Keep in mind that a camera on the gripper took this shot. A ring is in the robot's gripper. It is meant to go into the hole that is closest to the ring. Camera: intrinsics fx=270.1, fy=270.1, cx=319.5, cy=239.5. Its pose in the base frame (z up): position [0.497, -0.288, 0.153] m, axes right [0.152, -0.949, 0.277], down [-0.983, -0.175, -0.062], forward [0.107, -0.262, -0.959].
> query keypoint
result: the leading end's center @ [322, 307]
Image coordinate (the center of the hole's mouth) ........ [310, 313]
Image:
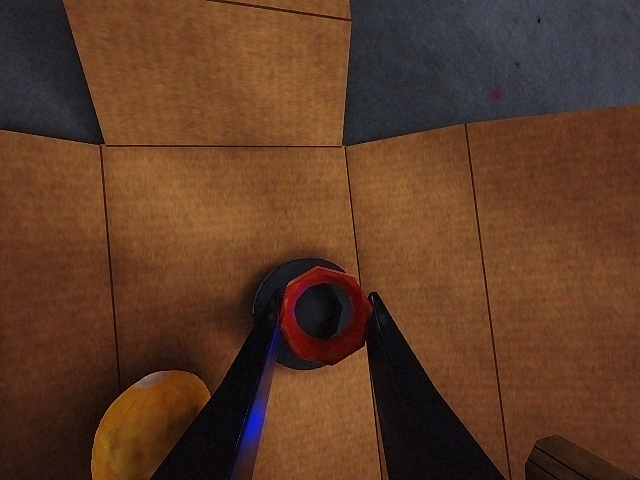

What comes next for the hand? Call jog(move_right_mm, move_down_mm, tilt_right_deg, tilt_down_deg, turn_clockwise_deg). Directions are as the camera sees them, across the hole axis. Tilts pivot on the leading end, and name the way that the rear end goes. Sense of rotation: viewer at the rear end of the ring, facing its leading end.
jog(2.7, 8.4, 13, -2, 0)

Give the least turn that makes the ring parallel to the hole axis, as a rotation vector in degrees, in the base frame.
[12, 4, 0]

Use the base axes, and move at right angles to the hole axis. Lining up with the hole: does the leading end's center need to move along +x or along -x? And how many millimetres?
7.9 mm -x

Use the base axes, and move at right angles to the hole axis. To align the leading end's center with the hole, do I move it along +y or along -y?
-y

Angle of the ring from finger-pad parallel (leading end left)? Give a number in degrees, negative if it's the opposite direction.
0

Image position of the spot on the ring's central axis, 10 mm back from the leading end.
[324, 313]

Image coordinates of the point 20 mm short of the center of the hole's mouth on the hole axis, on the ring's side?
[321, 322]

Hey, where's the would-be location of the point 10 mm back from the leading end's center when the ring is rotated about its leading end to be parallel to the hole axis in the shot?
[330, 312]

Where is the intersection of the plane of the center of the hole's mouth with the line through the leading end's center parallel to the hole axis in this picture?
[305, 297]

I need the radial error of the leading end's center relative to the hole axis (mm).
8.9
